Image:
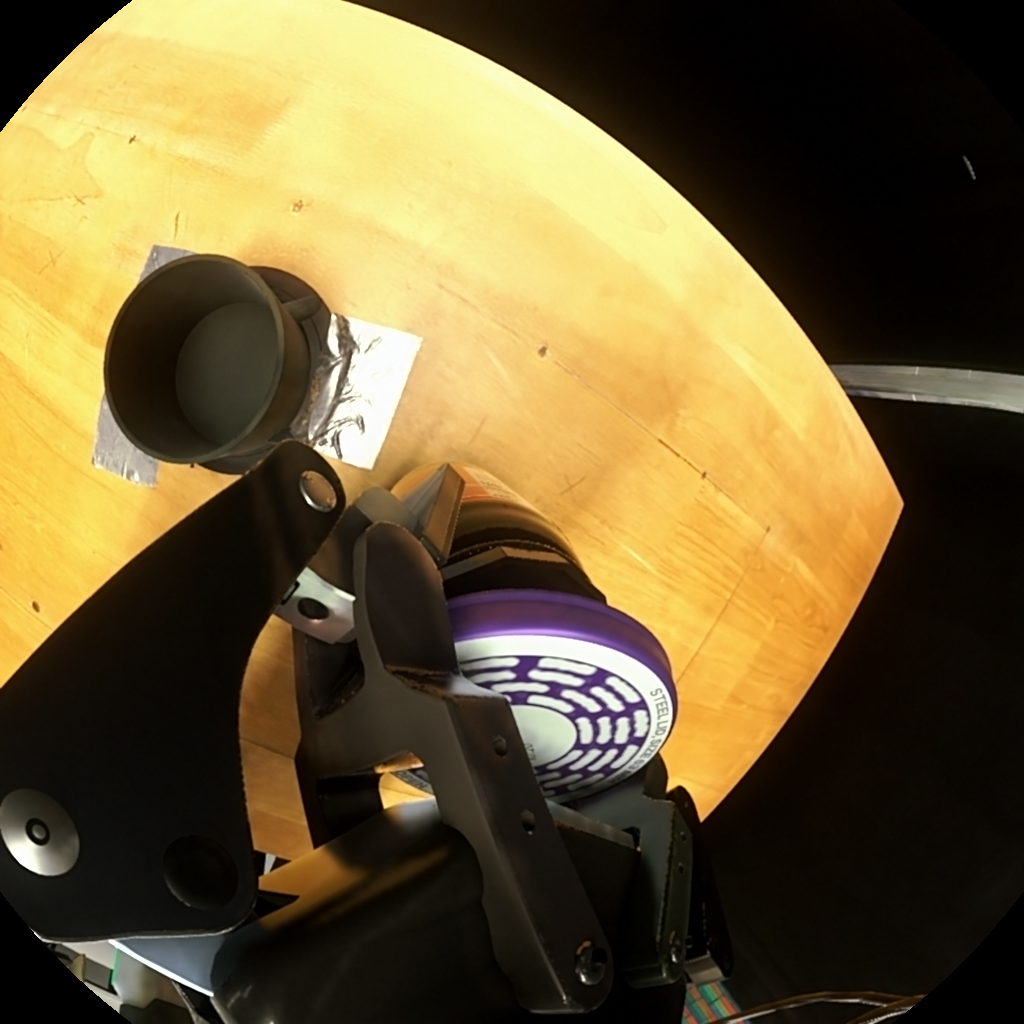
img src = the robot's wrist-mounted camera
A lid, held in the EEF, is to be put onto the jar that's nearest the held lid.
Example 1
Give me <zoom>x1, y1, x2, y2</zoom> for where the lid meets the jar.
<zoom>130, 424, 730, 1024</zoom>
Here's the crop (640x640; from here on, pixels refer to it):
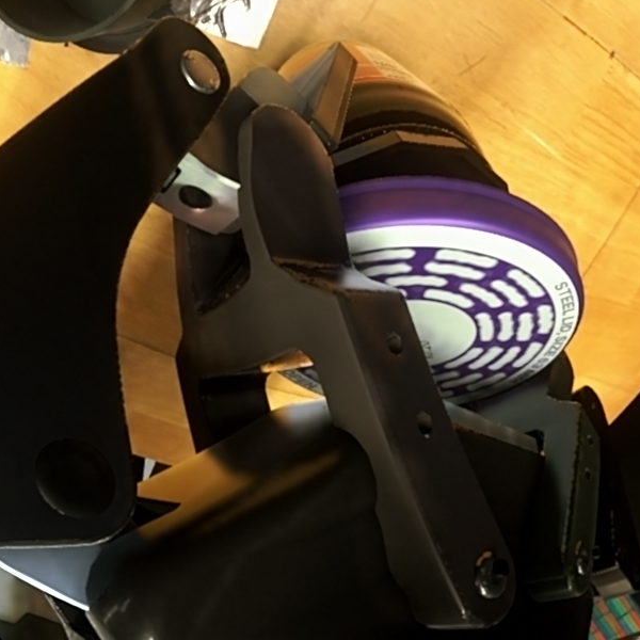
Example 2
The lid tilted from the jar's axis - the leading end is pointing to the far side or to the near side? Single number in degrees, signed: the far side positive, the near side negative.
-7
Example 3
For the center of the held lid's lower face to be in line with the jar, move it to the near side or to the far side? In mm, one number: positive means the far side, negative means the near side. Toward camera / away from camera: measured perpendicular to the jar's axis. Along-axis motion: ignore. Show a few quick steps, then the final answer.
Leading end at (411, 306), jar at (406, 256)
Gap along the axis ≈ 22.6 mm
Pushed straight on, it lands at (384, 246)
Its miss has a component of 17.1 px to the near side
Scale that way ≈ 3.29 px/mm
Offset = 17.1 / 3.29 = 5.2 mm
Answer: 5.2
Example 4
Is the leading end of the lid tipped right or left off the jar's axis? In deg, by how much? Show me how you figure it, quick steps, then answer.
Leading end at (411, 306)
10 mm back along its center line: (412, 347)
If it were straight, that would be at (426, 339)
The difference has a component of 16.6 px left
At about 5.45 px/mm, that's 16.6 / 5.45 = 3.0 mm
Its back end leans asin(3.0 / 10) = 17° that way, so its leading end points right
Answer: 17 degrees right
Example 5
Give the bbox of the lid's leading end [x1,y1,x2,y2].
[242, 173, 577, 381]
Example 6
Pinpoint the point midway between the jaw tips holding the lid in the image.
(412, 162)
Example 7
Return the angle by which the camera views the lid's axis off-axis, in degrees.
53
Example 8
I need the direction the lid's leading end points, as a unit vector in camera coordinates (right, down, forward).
[-0.02, -0.46, 0.89]
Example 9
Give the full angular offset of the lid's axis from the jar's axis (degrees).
19
